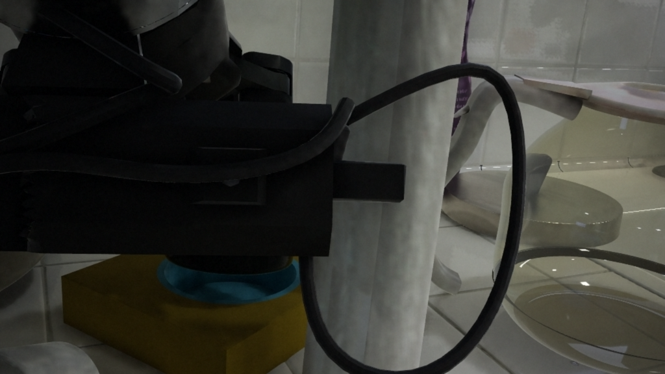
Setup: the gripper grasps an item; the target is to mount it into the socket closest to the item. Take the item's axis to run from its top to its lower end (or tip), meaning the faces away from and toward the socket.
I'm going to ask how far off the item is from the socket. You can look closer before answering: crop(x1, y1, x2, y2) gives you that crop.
crop(110, 114, 370, 374)
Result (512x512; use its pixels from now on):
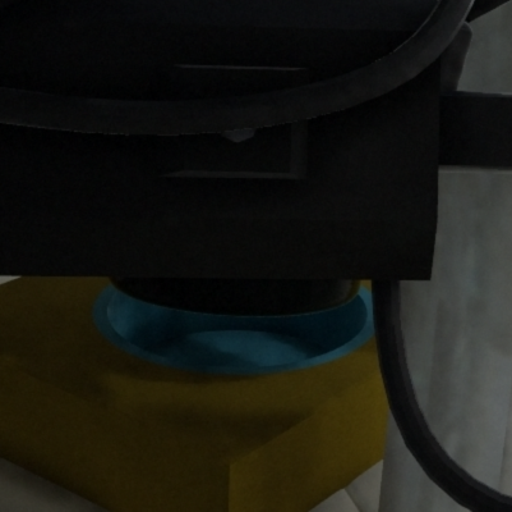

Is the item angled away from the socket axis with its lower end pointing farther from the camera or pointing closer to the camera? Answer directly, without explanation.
closer

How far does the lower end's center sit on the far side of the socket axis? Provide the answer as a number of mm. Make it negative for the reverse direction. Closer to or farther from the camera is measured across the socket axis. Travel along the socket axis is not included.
-13.4

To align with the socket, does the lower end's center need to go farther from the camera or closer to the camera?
farther

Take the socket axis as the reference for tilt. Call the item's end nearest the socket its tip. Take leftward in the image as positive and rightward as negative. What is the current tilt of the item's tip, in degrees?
2°

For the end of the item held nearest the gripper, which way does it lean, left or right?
right
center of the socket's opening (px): (239, 307)
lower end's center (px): (234, 289)
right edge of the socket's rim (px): (367, 309)
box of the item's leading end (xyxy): [110, 264, 354, 319]
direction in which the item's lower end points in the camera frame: [-0.09, 0.99, 0.10]
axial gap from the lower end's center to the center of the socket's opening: 11.7 mm
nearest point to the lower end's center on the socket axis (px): (240, 270)
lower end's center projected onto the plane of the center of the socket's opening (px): (233, 327)
